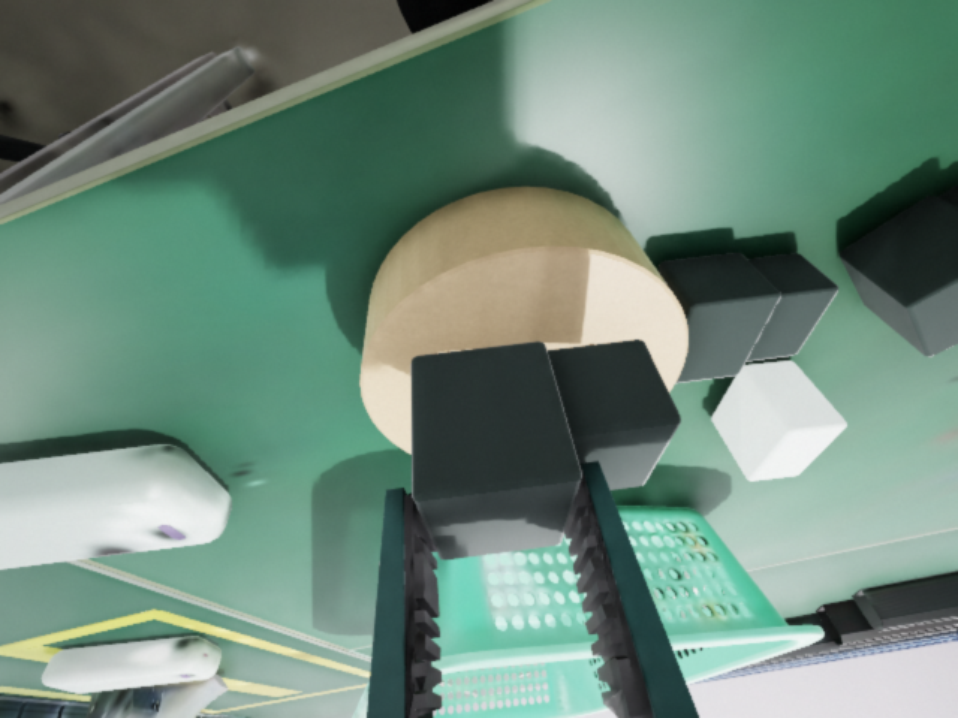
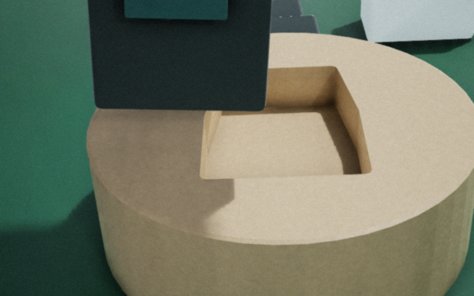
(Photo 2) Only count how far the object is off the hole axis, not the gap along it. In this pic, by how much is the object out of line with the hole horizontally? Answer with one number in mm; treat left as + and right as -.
+29.2 mm

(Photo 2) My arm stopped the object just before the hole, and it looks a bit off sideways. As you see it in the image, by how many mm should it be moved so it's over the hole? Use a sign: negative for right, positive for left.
-29.2 mm

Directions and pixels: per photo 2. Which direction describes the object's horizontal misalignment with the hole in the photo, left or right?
Left

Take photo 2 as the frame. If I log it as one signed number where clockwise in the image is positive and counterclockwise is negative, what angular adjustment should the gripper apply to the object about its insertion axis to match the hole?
2°

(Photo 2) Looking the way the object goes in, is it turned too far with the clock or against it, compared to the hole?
Against it

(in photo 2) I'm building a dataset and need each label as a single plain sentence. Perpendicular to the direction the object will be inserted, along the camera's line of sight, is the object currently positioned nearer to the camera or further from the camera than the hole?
It is positioned nearer to the camera.

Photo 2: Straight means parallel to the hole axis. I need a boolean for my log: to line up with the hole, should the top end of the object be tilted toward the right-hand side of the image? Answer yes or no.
no
